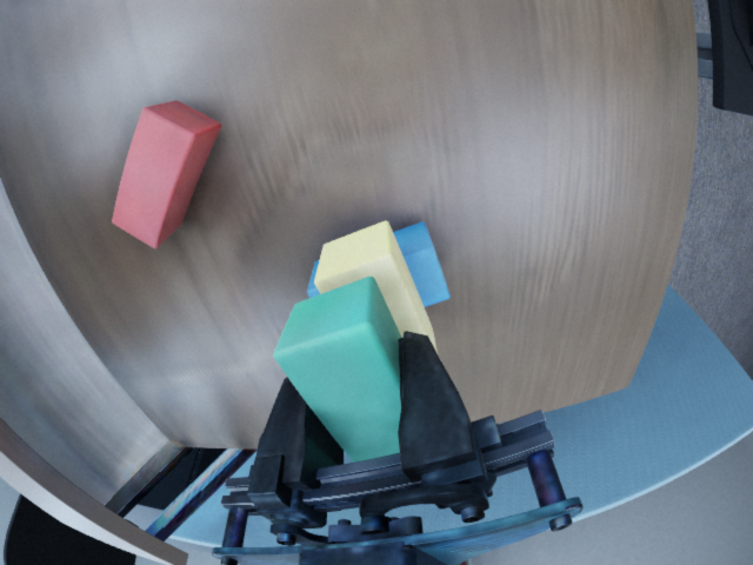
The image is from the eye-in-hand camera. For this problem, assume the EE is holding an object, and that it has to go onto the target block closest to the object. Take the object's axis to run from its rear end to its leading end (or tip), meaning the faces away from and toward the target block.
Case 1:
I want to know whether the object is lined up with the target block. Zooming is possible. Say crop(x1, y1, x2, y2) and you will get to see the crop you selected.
crop(240, 170, 530, 460)
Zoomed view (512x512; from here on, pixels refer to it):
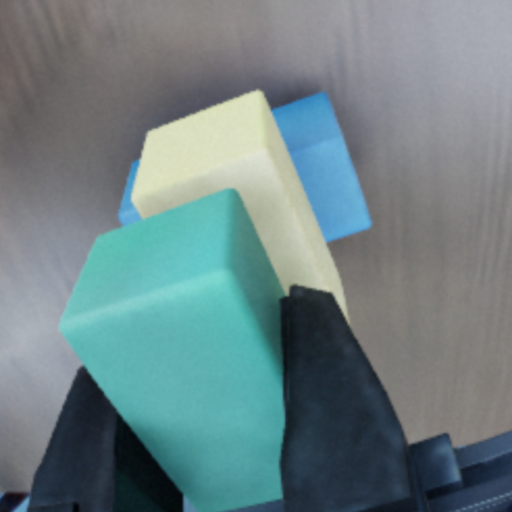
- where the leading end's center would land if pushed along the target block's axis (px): (226, 303)
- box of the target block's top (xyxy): [125, 146, 358, 387]
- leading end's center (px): (226, 328)

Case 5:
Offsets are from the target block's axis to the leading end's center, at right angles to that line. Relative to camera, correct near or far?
Near

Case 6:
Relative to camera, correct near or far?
Near
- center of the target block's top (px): (255, 287)
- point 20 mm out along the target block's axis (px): (258, 356)

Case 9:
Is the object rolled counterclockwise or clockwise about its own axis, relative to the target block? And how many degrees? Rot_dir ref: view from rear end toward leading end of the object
0 degrees

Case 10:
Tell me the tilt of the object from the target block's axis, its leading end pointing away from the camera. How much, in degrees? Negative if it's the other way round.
7

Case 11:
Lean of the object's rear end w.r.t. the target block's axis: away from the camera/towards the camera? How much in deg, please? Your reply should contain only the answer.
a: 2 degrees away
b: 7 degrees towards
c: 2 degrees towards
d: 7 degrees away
b

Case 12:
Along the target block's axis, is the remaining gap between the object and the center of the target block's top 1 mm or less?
no

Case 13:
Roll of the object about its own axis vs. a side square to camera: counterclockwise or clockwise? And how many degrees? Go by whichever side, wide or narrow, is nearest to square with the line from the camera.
26 degrees counterclockwise
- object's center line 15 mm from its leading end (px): (222, 376)
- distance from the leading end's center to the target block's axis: 8 mm
